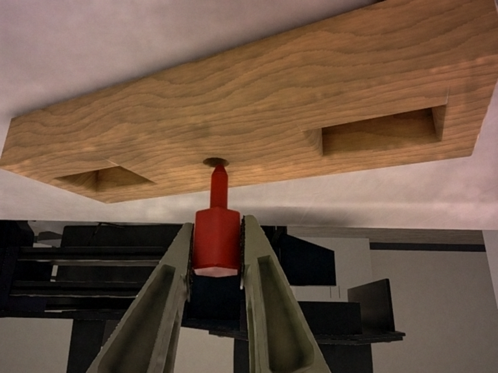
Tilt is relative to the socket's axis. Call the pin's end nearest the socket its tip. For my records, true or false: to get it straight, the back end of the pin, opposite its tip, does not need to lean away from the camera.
False
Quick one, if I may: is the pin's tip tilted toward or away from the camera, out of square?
Away
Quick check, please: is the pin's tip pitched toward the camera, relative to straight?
No
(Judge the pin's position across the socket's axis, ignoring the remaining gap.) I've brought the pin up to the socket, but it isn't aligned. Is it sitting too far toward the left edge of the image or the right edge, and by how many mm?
The right edge, 2 mm
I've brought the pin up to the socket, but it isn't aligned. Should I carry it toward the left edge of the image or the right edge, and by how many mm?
The left edge, 2 mm
